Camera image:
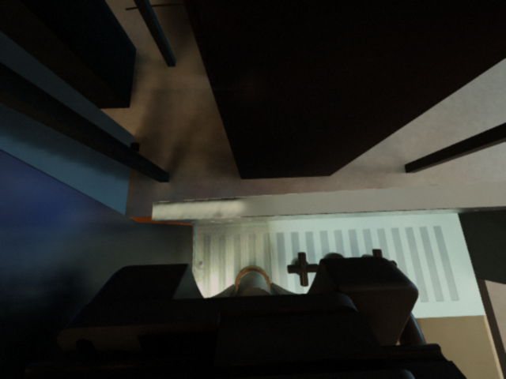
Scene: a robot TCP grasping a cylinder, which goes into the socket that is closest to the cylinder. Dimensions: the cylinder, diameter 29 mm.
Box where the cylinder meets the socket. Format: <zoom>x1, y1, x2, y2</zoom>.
<zoom>210, 240, 310, 340</zoom>
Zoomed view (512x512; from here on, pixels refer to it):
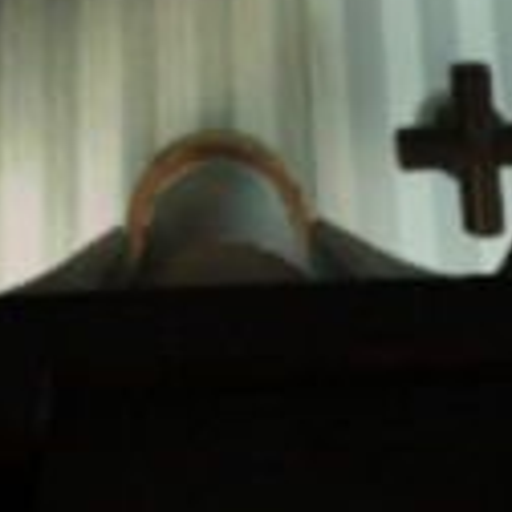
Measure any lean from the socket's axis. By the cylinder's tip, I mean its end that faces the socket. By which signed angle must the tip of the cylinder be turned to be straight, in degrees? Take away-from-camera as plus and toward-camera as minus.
-6°
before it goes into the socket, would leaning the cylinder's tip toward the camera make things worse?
no
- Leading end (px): (217, 236)
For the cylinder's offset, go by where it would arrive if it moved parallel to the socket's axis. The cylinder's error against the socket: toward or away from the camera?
Toward
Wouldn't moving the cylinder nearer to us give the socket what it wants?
No
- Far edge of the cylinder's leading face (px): (218, 315)
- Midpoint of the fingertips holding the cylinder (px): (212, 246)
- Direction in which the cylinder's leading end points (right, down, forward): [-0.01, 0.32, 0.95]
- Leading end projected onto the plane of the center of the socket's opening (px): (217, 229)
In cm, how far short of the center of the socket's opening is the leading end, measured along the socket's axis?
Can't tell exactly at this size: about 0 to 1.1 cm. A closer look would help.
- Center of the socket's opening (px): (217, 241)
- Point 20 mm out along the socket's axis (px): (217, 274)
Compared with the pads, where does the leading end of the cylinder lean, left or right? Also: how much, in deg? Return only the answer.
0°
